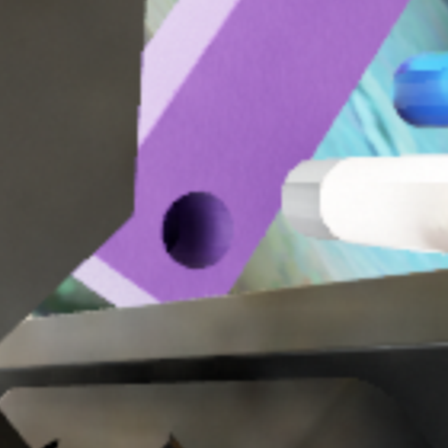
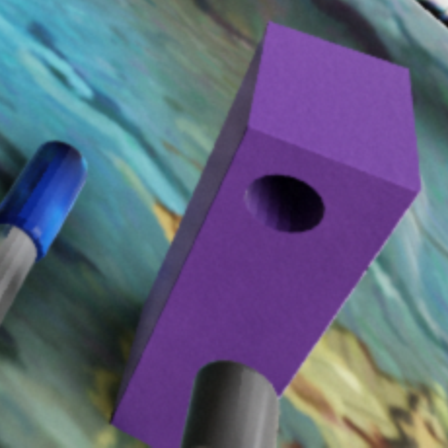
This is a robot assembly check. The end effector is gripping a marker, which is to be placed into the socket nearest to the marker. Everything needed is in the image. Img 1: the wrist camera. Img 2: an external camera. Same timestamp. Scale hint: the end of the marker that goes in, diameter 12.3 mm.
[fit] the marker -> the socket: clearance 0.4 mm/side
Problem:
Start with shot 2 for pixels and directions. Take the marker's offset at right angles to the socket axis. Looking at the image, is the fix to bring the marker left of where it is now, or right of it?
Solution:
The fix is to bring it right.
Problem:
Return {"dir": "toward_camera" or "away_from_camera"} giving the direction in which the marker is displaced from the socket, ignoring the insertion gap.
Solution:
{"dir": "away_from_camera"}
